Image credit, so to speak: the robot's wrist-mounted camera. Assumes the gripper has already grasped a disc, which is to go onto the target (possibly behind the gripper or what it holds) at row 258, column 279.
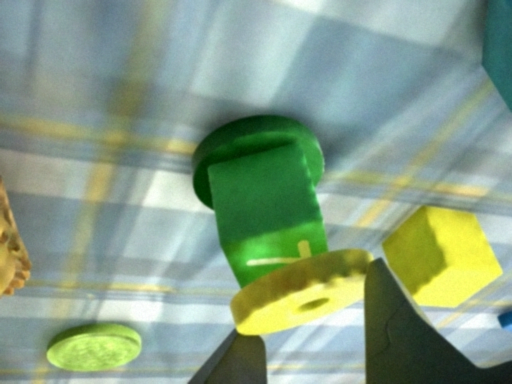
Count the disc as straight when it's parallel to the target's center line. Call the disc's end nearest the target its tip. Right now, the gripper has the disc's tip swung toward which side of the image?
Left
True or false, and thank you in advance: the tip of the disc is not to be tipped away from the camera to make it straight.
False
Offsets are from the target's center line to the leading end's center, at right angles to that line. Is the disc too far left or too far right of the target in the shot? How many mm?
Right, 5 mm
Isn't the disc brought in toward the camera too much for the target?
No
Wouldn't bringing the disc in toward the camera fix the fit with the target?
Yes
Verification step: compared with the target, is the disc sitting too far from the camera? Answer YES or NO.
YES
